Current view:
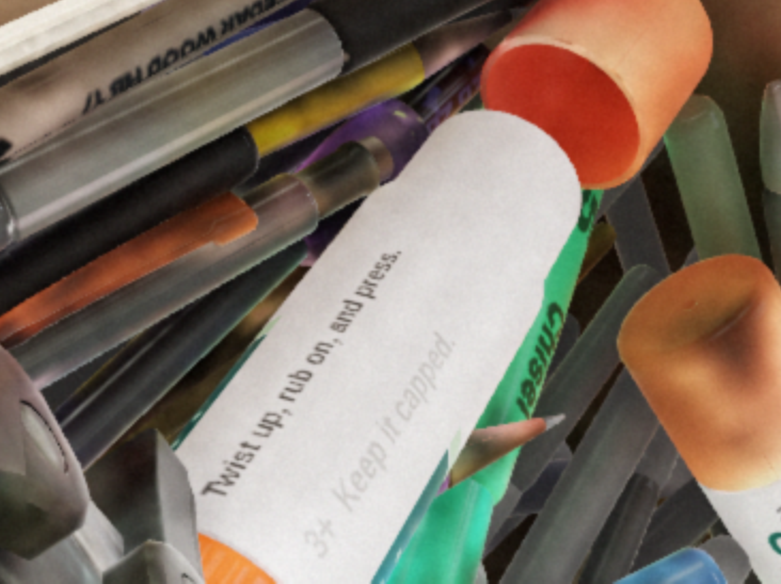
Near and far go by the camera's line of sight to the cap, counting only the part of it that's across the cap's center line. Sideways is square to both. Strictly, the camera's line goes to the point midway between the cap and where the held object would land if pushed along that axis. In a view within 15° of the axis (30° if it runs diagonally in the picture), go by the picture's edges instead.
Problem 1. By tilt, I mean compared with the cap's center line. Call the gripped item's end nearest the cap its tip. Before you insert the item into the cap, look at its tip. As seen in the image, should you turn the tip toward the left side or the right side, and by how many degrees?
The right side, 3 degrees
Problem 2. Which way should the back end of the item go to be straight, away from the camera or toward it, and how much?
Away from the camera, 10 degrees.
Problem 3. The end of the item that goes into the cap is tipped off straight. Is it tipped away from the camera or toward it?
away
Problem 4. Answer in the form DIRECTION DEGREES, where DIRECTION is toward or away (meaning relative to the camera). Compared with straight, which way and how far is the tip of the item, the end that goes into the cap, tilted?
away 10
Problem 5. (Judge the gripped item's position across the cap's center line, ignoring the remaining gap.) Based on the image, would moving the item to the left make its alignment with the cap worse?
Yes
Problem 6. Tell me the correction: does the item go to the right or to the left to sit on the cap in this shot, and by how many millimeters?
To the right, 0.7 millimeters
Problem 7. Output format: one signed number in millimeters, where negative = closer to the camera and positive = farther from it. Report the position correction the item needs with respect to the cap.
-5.4
